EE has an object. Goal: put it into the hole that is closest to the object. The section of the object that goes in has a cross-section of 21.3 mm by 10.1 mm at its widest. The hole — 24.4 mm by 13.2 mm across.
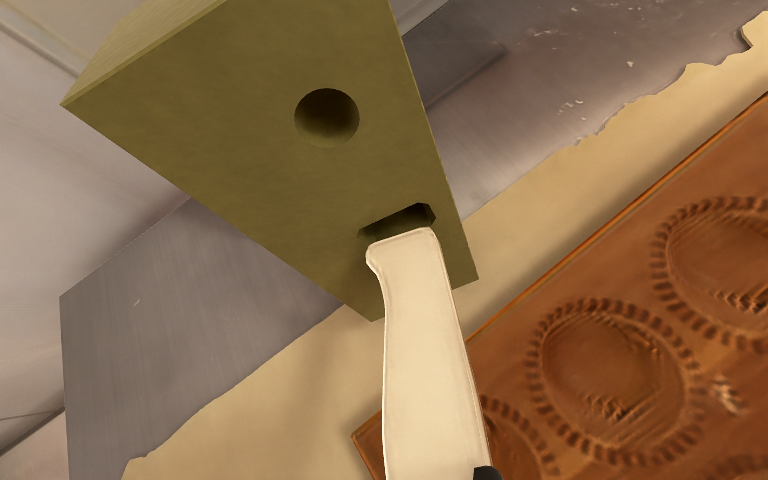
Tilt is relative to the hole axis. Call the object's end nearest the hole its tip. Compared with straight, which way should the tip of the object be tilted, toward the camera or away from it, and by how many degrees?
Toward the camera, 7°
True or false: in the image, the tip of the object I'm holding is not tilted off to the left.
True
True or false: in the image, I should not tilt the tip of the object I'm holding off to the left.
False
